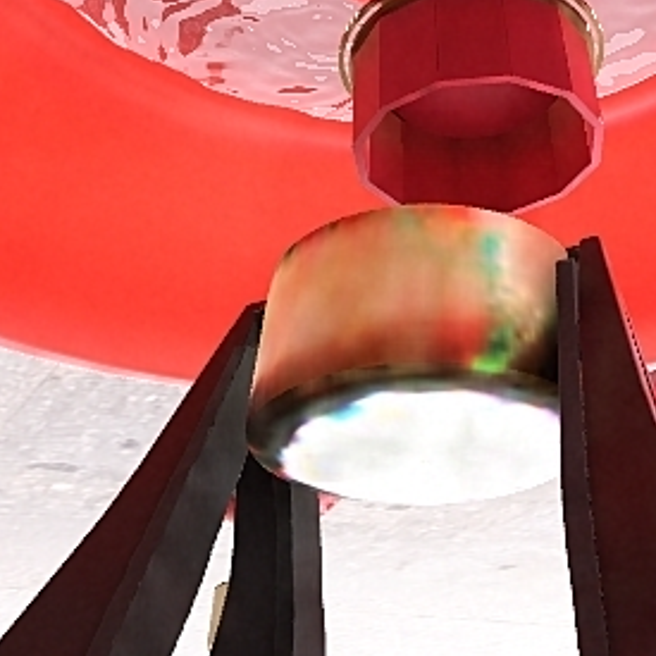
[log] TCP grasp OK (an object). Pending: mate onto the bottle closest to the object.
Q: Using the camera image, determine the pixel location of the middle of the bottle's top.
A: (479, 155)
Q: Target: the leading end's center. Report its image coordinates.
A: (426, 288)
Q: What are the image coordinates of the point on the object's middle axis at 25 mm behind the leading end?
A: (426, 466)
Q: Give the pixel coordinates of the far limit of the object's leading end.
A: (433, 358)
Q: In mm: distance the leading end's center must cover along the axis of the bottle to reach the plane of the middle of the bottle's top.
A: 18.5 mm
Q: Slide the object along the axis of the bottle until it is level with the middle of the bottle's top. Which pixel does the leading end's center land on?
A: (422, 181)
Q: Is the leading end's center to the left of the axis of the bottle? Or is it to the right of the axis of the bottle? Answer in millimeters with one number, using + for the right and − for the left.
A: -9.2
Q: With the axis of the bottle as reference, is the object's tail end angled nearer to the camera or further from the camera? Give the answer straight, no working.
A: nearer
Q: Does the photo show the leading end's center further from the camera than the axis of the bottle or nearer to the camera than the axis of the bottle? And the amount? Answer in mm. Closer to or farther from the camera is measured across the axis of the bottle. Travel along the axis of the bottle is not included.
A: further, 6.4 mm
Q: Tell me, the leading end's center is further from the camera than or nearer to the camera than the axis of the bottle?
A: further
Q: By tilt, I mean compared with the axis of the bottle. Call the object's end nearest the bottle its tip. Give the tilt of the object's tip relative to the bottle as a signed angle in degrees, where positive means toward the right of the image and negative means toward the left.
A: +2°
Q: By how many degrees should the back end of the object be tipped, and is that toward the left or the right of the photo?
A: 2°, toward the right.
